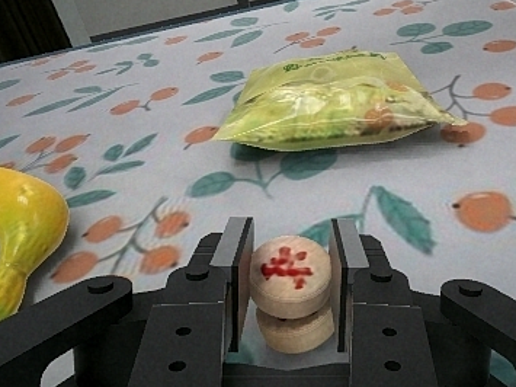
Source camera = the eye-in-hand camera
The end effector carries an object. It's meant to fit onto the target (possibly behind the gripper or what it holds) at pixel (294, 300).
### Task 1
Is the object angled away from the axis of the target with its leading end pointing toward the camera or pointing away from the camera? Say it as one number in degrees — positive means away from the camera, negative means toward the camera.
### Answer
11
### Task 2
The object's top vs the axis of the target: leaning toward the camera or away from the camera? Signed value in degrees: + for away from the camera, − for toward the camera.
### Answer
-11
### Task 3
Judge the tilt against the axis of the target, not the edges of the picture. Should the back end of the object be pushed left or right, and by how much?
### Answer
Left, 12°
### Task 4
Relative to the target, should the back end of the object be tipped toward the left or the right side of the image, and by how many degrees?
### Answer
Toward the left side, 12 degrees
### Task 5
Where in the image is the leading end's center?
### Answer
(290, 286)
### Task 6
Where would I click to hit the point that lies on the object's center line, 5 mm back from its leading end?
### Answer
(290, 274)
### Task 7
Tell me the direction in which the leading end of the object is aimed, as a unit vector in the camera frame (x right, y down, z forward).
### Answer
[-0.06, 0.81, 0.58]
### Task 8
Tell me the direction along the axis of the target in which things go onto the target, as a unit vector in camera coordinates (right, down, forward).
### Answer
[0.20, 0.86, 0.46]
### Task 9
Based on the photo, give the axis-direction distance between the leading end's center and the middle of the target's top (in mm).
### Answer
6
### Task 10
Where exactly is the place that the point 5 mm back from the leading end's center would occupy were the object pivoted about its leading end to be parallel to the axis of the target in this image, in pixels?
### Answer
(286, 273)
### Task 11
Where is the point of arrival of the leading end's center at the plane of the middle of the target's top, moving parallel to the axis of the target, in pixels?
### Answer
(295, 301)
